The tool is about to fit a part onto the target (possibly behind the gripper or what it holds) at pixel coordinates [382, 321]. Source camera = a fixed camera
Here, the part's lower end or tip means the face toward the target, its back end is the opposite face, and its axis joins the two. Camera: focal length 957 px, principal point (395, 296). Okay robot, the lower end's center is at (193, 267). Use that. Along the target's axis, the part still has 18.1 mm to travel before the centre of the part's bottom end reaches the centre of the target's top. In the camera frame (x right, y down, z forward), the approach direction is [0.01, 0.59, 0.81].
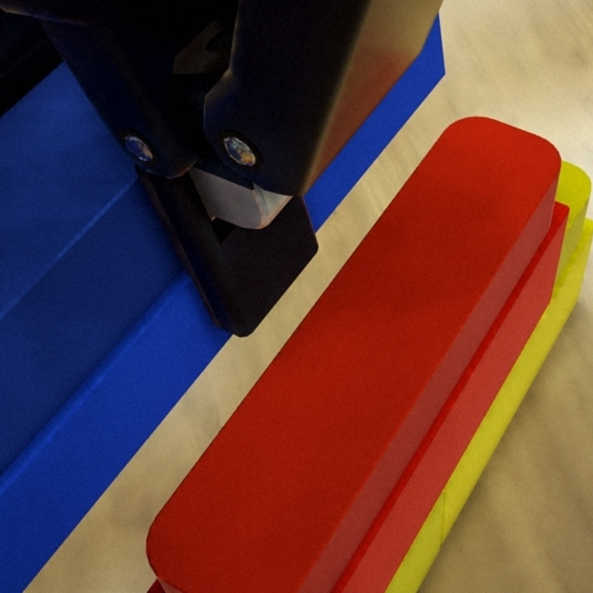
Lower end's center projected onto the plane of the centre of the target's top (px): (210, 325)
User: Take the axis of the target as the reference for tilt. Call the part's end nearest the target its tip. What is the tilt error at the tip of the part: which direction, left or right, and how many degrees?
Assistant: Right, 7°
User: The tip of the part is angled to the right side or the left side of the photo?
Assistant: It is angled to the right side.
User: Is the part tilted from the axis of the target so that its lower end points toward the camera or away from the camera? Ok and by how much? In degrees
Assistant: Toward, 2°
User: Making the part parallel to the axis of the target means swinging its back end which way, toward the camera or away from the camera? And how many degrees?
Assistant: Toward, 2°
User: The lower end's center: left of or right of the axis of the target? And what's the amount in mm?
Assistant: Left, 32.8 mm
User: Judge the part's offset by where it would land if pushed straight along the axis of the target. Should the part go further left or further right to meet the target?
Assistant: right
